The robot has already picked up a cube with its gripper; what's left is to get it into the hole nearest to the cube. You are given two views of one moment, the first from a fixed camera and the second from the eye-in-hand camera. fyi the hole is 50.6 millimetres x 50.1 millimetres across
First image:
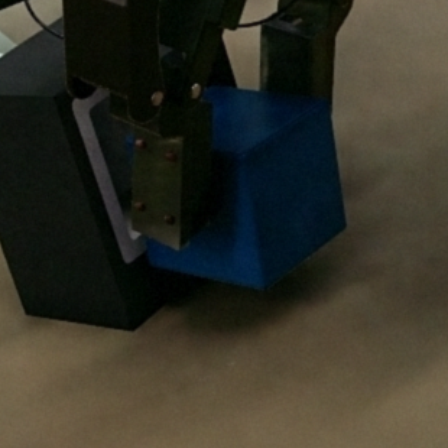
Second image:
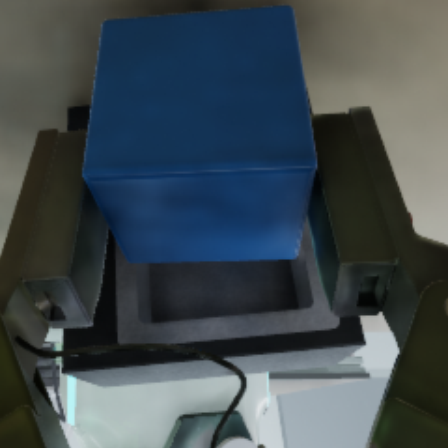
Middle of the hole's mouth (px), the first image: x=156, y=142
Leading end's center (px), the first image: x=179, y=174
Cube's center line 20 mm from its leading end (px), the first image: x=226, y=181
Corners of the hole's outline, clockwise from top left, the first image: x=87, y=110, x=179, y=44, x=219, y=171, x=131, y=241
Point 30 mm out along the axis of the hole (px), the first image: x=223, y=145
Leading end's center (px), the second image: x=209, y=189
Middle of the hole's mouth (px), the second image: x=216, y=233
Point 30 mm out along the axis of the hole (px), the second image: x=212, y=194
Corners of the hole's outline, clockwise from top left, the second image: x=131, y=170, x=284, y=153, x=314, y=307, x=138, y=325
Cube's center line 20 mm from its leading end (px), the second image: x=205, y=153
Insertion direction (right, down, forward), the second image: [0.09, 0.45, 0.89]
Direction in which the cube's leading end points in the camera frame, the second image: [0.11, 0.53, 0.84]
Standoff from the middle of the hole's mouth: 5.9 mm
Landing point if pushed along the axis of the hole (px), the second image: x=210, y=197
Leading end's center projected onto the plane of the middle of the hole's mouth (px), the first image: x=167, y=173
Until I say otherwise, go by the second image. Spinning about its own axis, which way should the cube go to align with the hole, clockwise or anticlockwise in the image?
It should go anticlockwise.
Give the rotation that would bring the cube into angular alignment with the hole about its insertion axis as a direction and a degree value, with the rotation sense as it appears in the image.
anticlockwise 5 deg
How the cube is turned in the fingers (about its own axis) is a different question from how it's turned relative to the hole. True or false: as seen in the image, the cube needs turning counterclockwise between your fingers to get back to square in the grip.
True
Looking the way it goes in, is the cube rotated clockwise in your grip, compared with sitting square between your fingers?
Yes
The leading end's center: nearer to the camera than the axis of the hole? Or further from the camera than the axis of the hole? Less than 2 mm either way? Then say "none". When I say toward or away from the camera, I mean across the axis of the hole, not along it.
Further
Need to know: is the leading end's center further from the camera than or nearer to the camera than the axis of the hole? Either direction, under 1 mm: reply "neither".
Further
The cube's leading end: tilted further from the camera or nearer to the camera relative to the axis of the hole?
Nearer
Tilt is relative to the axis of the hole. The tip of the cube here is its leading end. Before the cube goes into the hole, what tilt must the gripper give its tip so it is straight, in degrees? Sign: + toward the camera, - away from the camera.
-5°
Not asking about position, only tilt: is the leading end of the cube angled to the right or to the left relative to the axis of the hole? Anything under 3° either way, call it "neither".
neither
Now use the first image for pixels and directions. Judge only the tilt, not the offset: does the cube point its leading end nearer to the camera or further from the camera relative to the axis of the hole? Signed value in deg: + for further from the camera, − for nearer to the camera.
-3
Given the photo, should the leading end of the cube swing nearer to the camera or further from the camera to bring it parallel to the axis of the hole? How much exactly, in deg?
3° further
